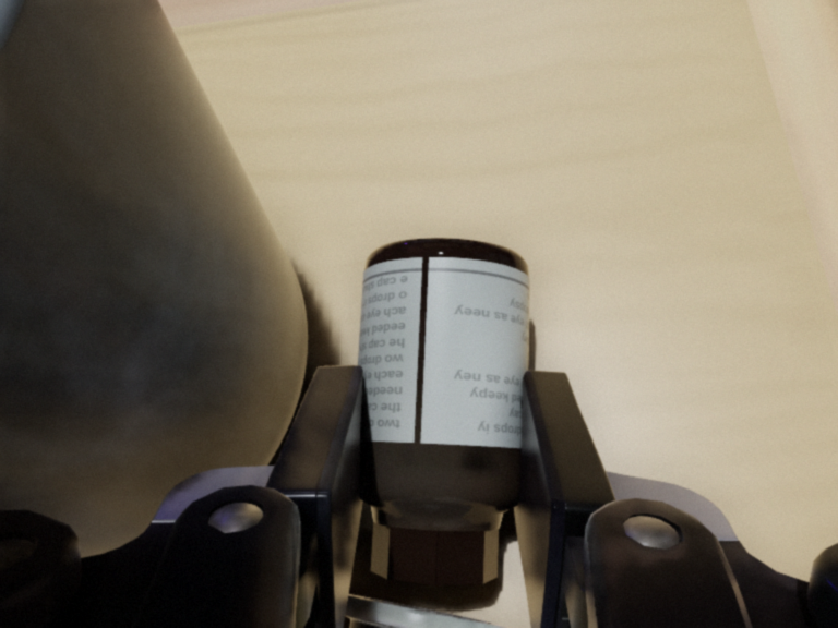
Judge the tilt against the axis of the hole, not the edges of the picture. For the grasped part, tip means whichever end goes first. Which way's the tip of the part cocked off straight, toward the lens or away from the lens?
Away
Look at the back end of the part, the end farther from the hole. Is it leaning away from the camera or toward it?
Toward it
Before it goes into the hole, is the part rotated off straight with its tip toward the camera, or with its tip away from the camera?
It's rotated with its tip away from the camera.
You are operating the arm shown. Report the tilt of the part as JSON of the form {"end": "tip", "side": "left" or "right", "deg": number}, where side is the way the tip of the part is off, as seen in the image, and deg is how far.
{"end": "tip", "side": "right", "deg": 8}
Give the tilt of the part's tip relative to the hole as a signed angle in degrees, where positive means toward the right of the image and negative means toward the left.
+8°
